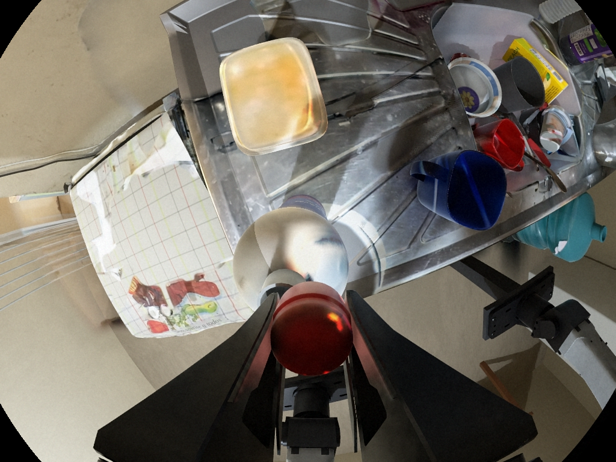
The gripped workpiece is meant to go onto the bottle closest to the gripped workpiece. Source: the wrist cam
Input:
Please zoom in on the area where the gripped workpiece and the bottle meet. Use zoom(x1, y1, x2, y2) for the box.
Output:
zoom(230, 250, 420, 440)
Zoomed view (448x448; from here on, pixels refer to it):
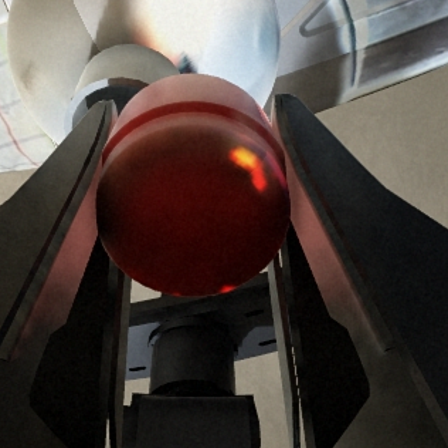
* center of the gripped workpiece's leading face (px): (192, 149)
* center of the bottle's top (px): (123, 131)
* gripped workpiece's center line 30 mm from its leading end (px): (193, 222)
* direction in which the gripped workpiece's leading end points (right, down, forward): [0.01, 0.02, 1.00]
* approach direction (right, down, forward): [0.02, -0.22, 0.98]
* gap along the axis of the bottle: 6 mm
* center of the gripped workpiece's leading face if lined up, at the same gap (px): (119, 147)
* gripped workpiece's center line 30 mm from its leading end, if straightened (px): (191, 266)
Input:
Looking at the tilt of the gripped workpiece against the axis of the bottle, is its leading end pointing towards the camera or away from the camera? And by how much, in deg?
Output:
away, 13.6°
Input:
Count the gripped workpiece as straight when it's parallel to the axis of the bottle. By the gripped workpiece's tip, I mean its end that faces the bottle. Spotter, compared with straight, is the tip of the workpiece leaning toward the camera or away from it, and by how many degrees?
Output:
Away from the camera, 13.6°
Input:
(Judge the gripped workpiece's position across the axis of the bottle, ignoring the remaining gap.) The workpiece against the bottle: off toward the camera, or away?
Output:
toward the camera
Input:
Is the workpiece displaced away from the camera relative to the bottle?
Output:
No
